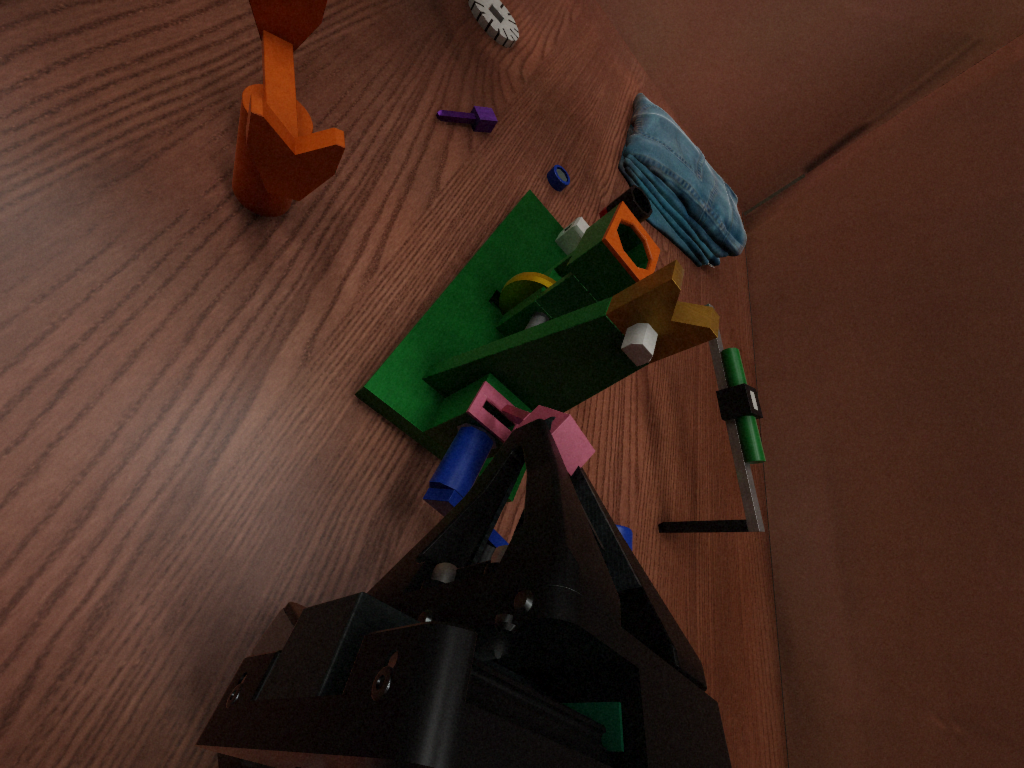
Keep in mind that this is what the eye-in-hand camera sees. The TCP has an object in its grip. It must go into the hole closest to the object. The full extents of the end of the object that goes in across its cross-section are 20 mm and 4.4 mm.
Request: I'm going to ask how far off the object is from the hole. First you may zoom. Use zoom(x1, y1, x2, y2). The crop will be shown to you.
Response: zoom(450, 320, 610, 480)
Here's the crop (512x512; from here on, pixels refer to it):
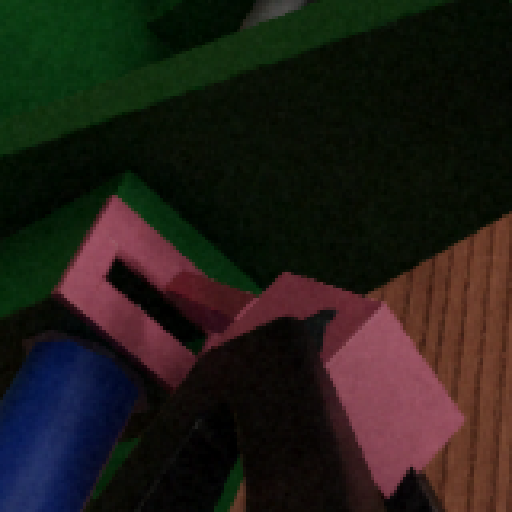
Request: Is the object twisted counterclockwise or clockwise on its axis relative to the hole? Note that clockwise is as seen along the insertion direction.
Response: clockwise
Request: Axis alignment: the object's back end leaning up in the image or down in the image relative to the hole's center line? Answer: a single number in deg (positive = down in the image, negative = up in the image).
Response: 20
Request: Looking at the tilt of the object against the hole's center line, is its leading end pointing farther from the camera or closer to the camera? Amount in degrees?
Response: 18° farther
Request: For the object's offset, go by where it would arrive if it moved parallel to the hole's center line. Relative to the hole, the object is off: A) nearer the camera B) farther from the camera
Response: A
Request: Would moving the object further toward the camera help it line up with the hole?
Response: No
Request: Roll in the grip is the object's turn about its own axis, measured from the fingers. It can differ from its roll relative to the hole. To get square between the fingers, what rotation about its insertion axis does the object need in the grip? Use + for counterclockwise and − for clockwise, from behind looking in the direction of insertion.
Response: 7°
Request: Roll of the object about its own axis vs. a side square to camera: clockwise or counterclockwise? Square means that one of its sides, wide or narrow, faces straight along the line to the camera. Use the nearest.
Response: clockwise
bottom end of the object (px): (205, 325)
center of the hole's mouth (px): (162, 306)
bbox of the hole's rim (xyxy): [106, 250, 216, 361]
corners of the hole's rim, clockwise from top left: (121, 250), (216, 333), (203, 361), (106, 278)
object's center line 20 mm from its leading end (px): (275, 356)
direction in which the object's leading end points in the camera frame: [-0.46, -0.12, 0.88]
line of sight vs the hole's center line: 39°
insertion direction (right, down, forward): [-0.61, 0.30, 0.73]
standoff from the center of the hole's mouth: 10.6 mm
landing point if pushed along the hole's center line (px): (162, 340)
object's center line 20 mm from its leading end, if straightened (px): (296, 292)
